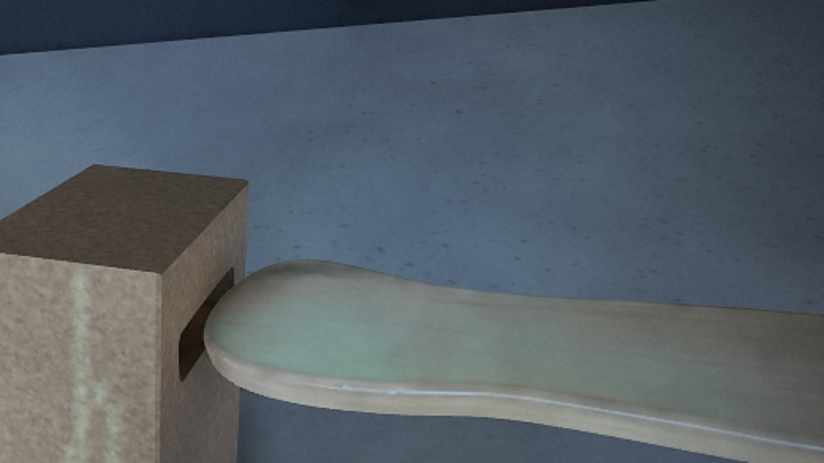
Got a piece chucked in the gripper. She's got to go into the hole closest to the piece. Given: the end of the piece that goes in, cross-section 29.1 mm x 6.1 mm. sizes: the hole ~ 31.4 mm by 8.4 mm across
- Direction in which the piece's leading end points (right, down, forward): [-0.87, -0.07, 0.49]

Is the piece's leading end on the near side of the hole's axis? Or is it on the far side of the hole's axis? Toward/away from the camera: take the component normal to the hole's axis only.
Far side
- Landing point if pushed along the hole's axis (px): (214, 311)

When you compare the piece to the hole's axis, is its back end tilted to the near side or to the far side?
Near side

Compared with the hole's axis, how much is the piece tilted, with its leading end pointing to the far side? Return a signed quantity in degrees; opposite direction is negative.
+16
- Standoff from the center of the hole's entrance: 1.0 mm

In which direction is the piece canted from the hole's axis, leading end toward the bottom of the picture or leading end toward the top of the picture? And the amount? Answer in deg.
Down, 2°
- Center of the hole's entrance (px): (209, 319)

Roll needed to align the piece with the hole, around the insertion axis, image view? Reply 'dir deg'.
cw 15
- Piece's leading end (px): (220, 312)
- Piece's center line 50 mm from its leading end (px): (557, 346)
